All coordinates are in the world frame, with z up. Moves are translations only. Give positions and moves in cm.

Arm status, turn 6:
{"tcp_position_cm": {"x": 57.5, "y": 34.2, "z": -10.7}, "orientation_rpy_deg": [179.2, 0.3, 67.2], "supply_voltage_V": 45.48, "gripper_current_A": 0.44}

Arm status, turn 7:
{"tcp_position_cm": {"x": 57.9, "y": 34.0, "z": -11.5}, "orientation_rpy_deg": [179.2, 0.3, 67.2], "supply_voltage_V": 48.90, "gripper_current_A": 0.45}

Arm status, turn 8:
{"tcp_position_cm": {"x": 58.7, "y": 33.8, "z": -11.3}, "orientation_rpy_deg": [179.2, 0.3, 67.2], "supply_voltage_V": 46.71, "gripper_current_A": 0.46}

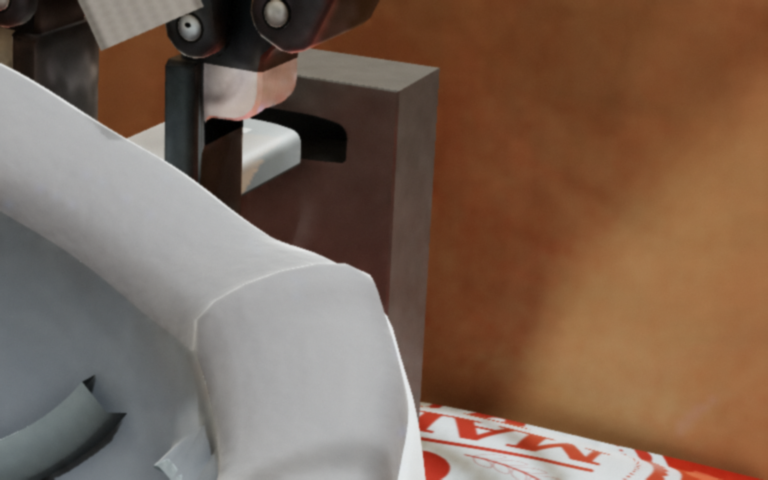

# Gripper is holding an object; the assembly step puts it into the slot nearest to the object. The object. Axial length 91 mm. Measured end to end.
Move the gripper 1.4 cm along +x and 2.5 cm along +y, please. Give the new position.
{"x": 60.1, "y": 36.3, "z": -11.3}

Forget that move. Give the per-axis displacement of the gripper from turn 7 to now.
{"x": 0.8, "y": -0.2, "z": 0.2}

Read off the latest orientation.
[179.2, 0.3, 67.2]
